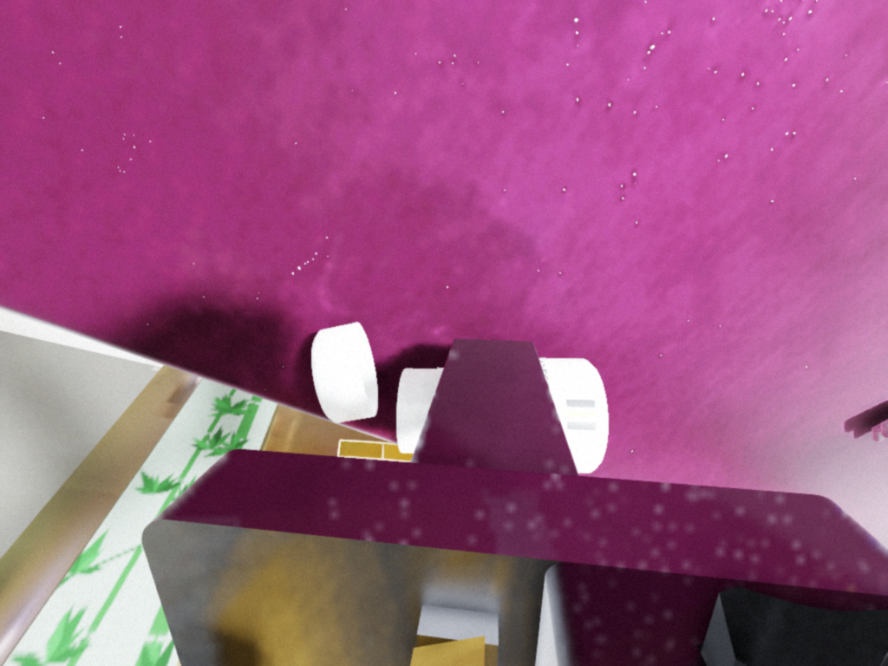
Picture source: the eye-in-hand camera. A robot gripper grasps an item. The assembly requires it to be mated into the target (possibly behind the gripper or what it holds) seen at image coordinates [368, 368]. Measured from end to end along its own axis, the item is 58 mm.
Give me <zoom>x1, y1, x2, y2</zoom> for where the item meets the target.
<zoom>280, 306, 640, 666</zoom>
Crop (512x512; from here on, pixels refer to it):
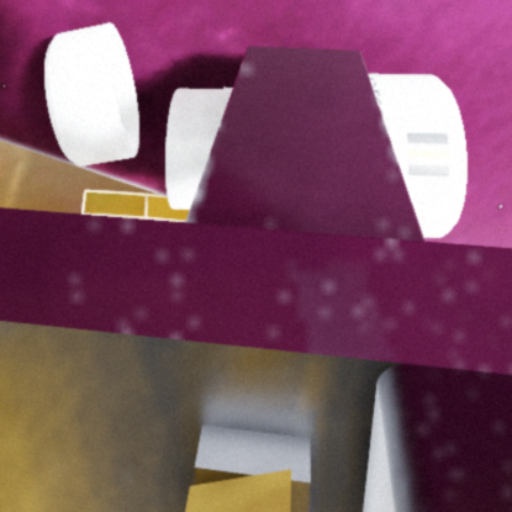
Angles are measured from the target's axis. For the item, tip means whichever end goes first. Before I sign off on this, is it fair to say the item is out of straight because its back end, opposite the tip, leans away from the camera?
No
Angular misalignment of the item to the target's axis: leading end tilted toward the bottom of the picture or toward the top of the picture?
Up
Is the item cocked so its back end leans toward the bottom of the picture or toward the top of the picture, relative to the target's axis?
Down
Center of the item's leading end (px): (175, 147)
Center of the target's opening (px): (125, 88)
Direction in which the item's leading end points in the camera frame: [-1.00, -0.01, 0.05]
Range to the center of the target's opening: 12.9 cm
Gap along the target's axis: 9.3 mm
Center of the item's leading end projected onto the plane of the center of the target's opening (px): (133, 155)
